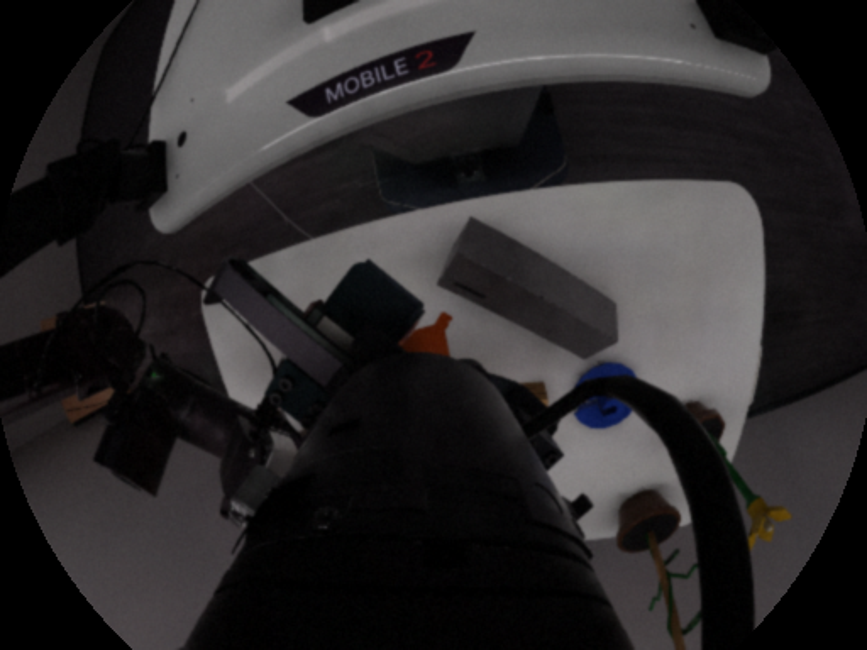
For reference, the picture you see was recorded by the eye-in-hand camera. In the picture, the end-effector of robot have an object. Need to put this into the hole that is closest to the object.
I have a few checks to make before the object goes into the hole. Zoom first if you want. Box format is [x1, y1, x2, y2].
[370, 230, 540, 400]
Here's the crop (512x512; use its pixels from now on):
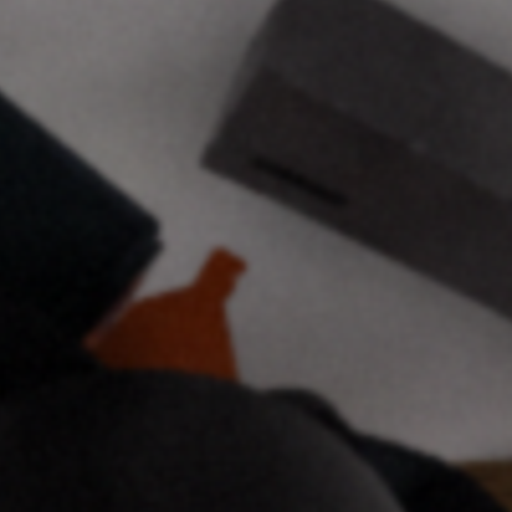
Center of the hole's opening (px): x=299, y=181
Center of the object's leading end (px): x=231, y=256
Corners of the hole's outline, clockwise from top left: x=256, y=154, x=348, y=200, x=341, y=208, x=249, y=163
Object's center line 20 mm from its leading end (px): x=188, y=325
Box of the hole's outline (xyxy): [249, 154, 348, 208]
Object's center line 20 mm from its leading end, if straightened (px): x=203, y=334
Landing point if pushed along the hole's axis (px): x=258, y=177

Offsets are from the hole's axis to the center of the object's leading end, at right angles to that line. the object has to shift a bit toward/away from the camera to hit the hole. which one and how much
toward, 3.2 mm

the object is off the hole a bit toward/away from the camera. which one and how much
away, 3.2 mm

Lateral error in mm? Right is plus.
-9.0 mm

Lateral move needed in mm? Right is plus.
9.0 mm

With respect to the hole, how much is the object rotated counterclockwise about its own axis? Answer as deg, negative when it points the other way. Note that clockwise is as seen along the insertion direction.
5
